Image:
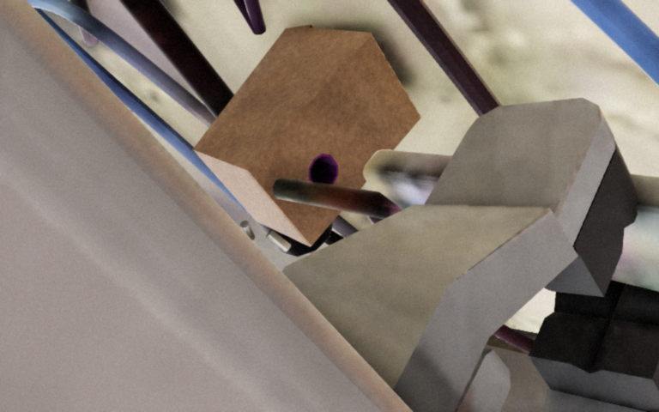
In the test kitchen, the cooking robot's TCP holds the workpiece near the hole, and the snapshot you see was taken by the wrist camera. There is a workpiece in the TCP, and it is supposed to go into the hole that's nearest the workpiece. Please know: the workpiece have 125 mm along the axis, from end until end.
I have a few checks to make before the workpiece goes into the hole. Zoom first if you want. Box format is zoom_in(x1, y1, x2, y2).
zoom_in(140, 40, 380, 280)
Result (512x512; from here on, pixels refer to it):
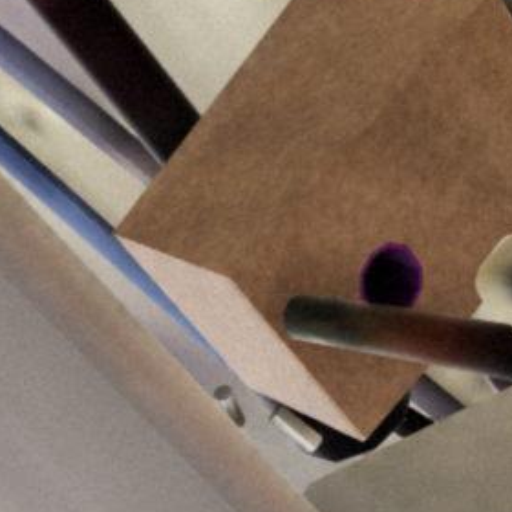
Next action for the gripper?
Tilt the workpiece's rear end 6° down in the image, pivoting on its leading end. Move the workpiece 7.1 mm up in the image and 12.8 mm away from the camera. Then push it straight in.
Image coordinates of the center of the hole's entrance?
(391, 281)
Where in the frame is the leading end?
(301, 316)
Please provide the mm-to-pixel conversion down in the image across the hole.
8.7
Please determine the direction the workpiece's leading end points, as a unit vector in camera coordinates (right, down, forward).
[-0.60, -0.13, 0.79]
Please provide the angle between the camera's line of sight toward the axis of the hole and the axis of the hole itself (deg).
38°
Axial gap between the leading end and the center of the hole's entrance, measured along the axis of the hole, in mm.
3.4 mm
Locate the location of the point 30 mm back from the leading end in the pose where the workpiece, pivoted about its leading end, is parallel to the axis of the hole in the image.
(475, 384)
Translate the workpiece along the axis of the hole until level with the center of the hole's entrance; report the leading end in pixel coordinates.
(284, 309)
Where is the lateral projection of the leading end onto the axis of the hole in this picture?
(409, 287)
